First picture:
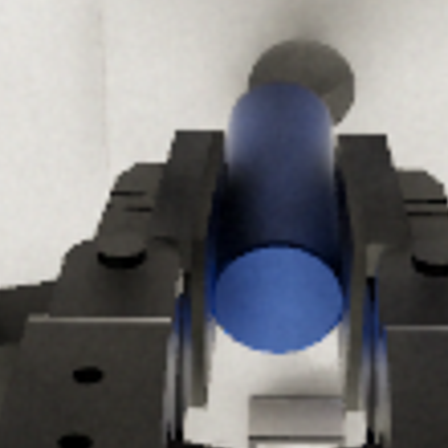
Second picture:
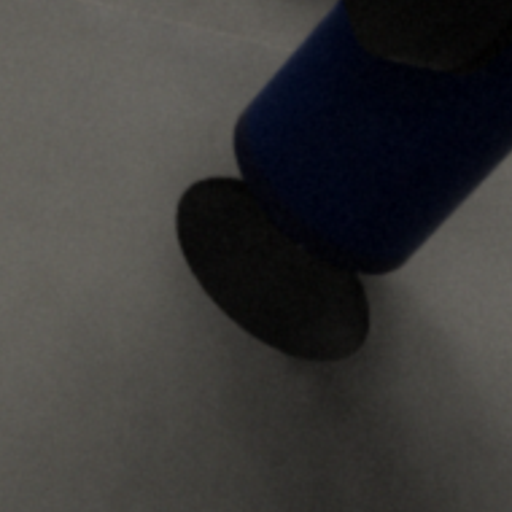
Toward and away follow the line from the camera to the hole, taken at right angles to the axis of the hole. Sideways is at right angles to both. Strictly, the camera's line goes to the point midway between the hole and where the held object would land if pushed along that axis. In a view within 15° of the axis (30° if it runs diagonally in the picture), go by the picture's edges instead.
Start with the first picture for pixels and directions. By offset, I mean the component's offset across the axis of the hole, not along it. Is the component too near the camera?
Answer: No
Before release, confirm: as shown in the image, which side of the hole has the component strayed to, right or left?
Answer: Left
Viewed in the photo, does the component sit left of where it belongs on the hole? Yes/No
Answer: Yes
